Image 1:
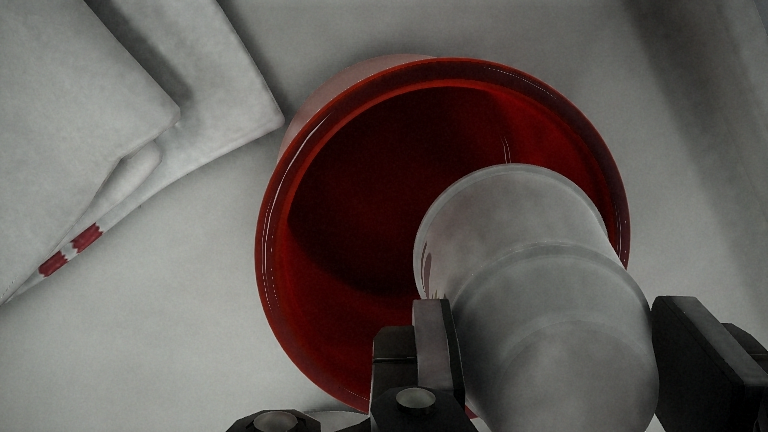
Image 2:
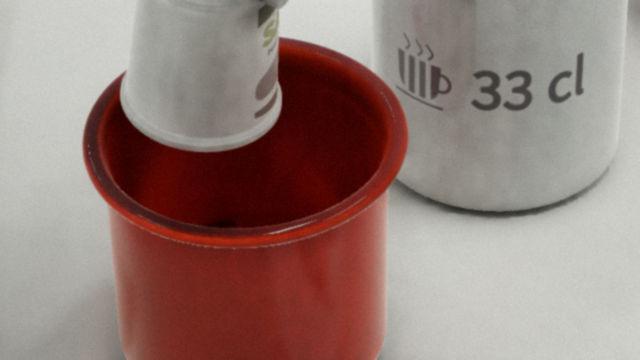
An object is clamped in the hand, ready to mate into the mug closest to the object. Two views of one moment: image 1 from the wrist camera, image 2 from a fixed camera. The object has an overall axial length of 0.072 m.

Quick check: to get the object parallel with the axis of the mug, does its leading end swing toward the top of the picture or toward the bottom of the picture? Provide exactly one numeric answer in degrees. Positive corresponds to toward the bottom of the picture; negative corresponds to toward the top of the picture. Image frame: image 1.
1
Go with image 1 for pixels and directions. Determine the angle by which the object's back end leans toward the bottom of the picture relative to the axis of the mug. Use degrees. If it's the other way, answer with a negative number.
1
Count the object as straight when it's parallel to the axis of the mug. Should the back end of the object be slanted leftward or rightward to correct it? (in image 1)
It should be slanted rightward.
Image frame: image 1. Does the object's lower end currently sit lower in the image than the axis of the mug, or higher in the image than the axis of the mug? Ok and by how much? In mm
0 mm
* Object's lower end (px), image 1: (510, 257)
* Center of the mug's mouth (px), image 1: (445, 252)
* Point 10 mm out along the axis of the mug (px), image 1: (454, 265)
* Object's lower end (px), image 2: (201, 99)
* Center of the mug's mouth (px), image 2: (246, 131)
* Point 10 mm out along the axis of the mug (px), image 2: (244, 103)
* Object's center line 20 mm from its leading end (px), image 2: (205, 44)
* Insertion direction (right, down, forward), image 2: [0.02, 0.77, 0.64]
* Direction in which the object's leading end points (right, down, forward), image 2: [-0.09, 0.74, 0.67]
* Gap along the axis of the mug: 7 mm
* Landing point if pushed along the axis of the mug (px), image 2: (202, 119)
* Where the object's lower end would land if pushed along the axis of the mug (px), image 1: (502, 248)
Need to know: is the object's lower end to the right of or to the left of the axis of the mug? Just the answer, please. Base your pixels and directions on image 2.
Left
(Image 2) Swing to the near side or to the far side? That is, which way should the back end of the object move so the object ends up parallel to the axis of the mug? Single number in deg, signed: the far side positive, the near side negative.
3
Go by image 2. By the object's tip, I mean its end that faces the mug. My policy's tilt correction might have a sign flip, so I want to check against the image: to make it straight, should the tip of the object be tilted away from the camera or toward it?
The tip should be tilted toward the camera.
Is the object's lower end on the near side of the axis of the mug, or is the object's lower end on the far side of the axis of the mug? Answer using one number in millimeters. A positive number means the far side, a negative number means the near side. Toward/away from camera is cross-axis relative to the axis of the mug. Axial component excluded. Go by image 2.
7
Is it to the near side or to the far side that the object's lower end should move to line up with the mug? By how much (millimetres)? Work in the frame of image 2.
7 mm to the near side
